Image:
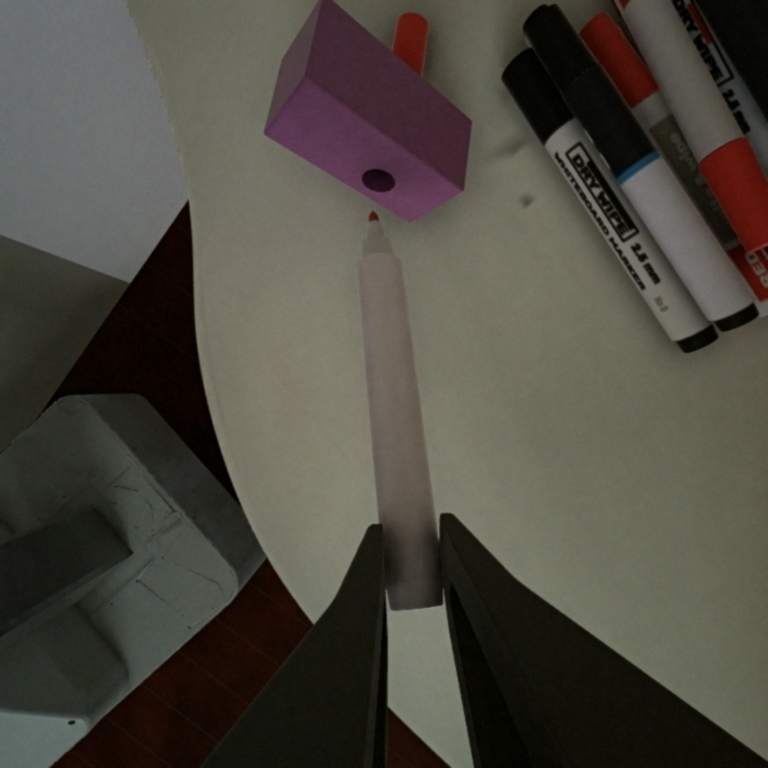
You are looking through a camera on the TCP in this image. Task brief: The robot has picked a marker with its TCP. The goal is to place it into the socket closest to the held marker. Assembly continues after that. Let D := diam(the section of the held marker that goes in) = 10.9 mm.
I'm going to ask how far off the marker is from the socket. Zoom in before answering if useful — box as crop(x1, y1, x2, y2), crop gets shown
crop(280, 110, 510, 340)
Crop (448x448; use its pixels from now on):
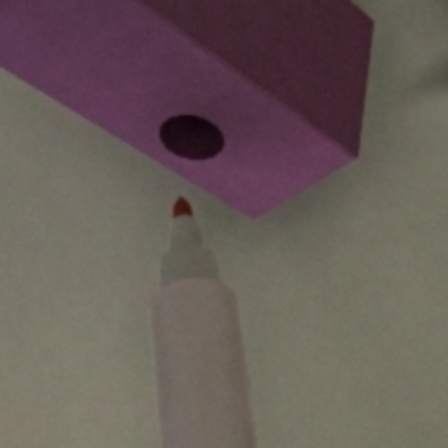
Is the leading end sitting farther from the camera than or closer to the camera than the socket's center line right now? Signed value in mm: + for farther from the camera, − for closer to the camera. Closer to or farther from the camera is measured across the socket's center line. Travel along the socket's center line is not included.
-0.7
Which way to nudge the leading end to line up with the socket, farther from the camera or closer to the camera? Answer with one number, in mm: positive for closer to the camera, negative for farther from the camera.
-0.7
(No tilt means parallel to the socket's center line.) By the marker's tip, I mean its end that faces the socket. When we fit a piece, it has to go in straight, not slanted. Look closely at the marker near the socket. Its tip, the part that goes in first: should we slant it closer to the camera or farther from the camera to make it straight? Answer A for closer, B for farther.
A
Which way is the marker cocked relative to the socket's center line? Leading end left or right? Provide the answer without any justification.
Left
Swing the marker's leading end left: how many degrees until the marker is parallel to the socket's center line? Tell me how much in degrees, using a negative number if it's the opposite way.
-12
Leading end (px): (180, 199)
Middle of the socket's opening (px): (191, 138)
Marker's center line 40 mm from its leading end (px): (202, 391)
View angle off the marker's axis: 46 degrees
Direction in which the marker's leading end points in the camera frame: [-0.09, -0.91, 0.39]
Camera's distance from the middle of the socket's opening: 17.4 cm
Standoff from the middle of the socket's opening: 13.1 mm
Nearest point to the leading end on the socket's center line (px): (181, 201)
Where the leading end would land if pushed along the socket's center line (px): (191, 135)
